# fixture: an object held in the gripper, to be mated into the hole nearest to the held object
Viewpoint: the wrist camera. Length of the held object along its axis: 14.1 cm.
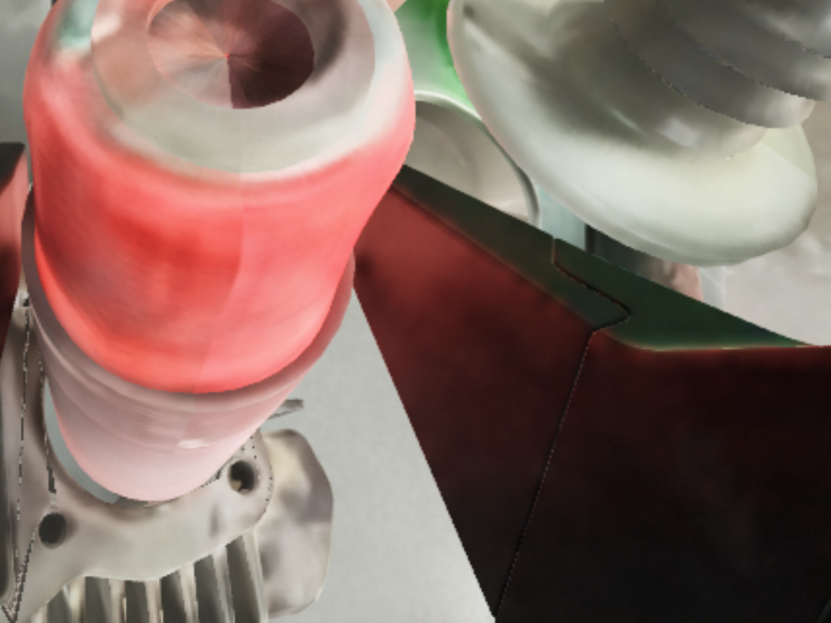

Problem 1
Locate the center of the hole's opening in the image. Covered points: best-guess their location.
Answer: (134, 401)
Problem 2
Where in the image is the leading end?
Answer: (148, 392)
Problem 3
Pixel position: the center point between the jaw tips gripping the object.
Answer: (165, 176)
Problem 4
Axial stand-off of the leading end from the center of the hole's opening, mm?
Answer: 13.8 mm
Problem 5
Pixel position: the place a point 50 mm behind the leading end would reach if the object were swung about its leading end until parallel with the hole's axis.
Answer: (221, 350)
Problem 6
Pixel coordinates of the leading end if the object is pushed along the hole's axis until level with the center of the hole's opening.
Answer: (133, 401)
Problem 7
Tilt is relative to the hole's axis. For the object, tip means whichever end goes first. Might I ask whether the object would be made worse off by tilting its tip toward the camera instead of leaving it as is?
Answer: No
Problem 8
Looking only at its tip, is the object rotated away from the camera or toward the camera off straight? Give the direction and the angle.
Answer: Away from the camera, 9.7°
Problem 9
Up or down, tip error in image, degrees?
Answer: Down 9.5°
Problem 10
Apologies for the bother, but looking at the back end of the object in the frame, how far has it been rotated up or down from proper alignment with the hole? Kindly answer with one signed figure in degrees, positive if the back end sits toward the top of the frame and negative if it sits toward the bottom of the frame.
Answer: +9.5°
